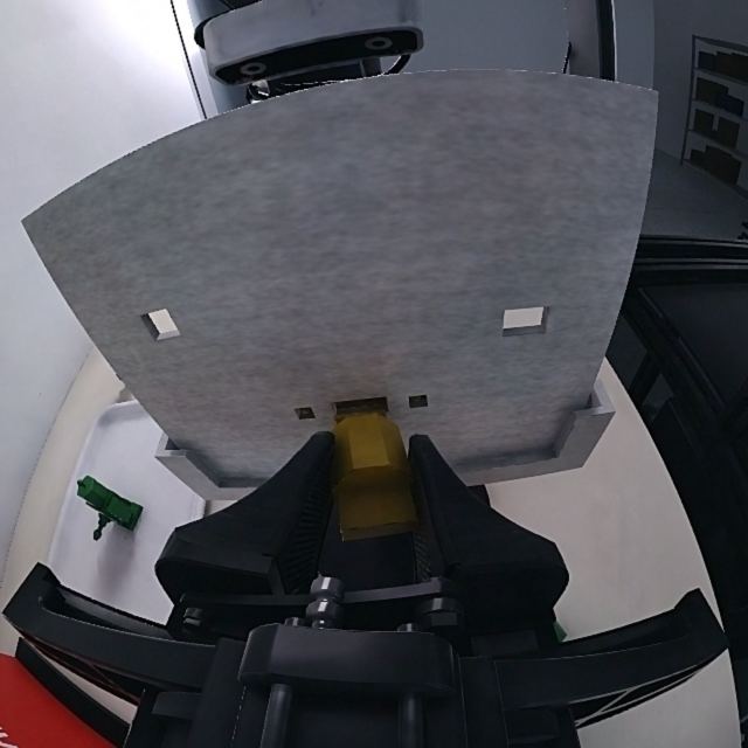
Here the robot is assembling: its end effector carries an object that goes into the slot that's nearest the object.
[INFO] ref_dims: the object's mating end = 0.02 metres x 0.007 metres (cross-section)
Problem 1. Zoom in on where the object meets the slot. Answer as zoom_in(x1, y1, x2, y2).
zoom_in(240, 340, 490, 590)
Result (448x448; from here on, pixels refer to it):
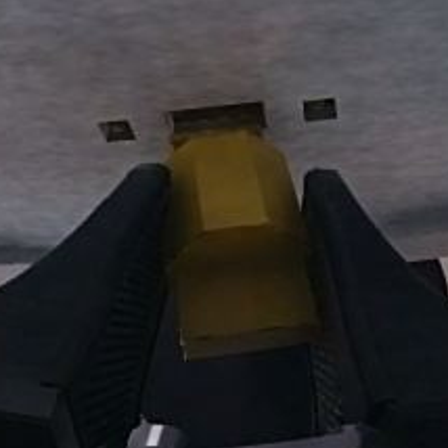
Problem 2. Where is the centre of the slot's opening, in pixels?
(216, 121)
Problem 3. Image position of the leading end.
(215, 138)
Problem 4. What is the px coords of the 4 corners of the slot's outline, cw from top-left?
(163, 113), (261, 103), (266, 128), (173, 138)
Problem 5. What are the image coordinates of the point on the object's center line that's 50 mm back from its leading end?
(249, 329)
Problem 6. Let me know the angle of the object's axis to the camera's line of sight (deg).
39 deg
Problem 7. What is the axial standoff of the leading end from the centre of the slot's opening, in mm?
4.7 mm
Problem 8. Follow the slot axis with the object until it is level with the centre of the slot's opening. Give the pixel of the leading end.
(215, 121)
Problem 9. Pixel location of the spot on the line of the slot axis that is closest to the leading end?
(215, 138)
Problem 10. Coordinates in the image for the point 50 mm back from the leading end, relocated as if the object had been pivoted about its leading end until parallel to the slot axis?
(212, 361)
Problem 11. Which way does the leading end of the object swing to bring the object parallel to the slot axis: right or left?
Right
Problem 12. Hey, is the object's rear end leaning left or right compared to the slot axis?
Right
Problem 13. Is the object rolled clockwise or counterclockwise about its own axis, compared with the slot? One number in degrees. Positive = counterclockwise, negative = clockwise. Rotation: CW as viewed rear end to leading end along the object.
-7
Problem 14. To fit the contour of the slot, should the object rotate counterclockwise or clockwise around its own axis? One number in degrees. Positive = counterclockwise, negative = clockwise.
7
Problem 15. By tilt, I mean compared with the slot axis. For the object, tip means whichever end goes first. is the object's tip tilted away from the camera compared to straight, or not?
yes
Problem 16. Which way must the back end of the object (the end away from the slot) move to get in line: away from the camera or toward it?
Away from the camera
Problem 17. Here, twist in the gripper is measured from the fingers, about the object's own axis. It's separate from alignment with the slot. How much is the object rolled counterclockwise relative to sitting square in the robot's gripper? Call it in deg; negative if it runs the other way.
4
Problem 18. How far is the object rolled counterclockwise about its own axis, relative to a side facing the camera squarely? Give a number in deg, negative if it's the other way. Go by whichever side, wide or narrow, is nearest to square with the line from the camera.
-4
